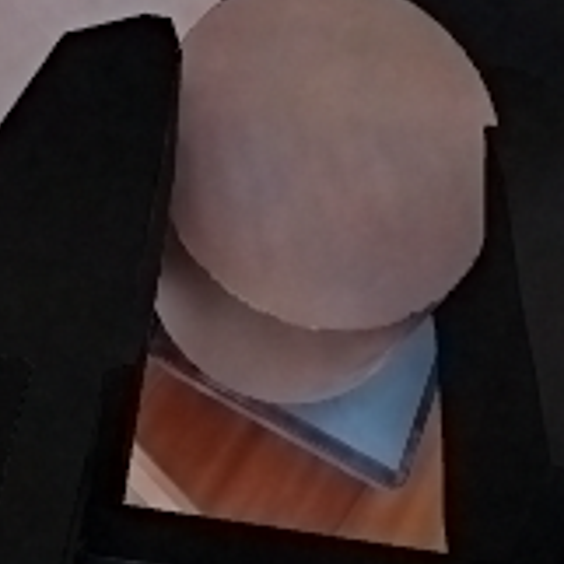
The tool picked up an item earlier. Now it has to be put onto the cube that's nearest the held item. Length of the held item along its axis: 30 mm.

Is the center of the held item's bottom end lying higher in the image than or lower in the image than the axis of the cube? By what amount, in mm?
higher, 1.6 mm
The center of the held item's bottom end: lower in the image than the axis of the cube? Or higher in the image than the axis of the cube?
higher
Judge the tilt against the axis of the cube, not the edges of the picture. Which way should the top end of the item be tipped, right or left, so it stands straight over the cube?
It should be tipped left.
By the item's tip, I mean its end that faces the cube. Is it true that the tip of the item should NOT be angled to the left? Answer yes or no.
yes
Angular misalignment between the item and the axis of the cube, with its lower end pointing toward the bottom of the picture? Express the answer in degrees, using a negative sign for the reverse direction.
6
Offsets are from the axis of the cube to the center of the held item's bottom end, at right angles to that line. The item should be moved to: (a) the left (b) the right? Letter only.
b
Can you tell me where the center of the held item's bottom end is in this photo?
(285, 238)
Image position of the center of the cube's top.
(322, 271)
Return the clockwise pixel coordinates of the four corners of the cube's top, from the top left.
(255, 86), (500, 200), (404, 496), (134, 347)
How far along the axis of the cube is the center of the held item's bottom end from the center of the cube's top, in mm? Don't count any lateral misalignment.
Can't tell exactly from nearly end-on: about 5 to 19 mm. A side view would settle it.
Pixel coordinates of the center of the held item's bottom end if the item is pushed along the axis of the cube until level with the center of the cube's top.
(287, 256)
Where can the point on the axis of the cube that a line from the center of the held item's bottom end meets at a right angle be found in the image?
(323, 255)
